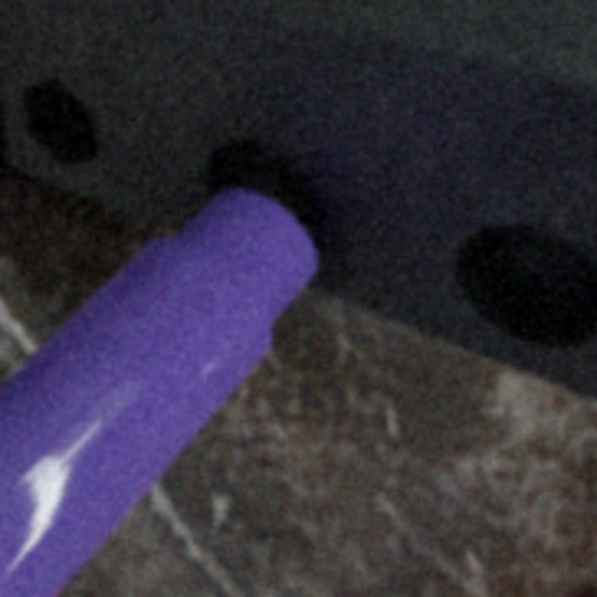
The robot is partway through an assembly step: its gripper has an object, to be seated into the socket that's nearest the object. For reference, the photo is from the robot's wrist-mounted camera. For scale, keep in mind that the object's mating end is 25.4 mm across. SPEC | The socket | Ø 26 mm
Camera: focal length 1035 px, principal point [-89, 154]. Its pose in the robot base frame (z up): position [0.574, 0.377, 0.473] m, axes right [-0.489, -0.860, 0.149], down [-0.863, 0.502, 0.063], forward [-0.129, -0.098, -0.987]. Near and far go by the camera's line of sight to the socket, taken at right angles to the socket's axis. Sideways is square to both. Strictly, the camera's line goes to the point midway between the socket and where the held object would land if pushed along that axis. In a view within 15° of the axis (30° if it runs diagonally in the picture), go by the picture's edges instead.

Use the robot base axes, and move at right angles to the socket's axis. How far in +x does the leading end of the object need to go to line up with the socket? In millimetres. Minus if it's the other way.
6.2
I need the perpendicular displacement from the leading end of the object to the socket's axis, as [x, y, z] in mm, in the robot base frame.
[6.2, 1.7, -3.3]
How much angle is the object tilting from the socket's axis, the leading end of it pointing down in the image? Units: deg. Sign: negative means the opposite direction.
-1
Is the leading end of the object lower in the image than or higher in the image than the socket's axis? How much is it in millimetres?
Lower, 7.2 mm
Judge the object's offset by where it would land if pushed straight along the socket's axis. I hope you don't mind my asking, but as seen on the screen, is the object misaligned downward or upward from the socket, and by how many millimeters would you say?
Downward, 7.2 mm
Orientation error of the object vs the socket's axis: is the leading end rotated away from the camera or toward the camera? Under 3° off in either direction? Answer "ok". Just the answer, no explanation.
Toward
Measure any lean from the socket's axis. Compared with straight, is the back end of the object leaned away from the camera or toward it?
Away from the camera
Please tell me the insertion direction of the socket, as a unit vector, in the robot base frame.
[0.00, -0.89, -0.45]
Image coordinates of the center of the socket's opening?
[258, 191]
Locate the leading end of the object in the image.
[265, 233]
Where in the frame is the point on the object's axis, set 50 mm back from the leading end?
[112, 395]
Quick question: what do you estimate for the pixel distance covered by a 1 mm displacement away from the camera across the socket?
3.4
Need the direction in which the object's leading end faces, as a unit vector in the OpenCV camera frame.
[0.72, -0.59, 0.37]
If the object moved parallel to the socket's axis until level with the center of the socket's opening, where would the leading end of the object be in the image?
[284, 214]
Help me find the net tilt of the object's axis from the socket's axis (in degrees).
12°
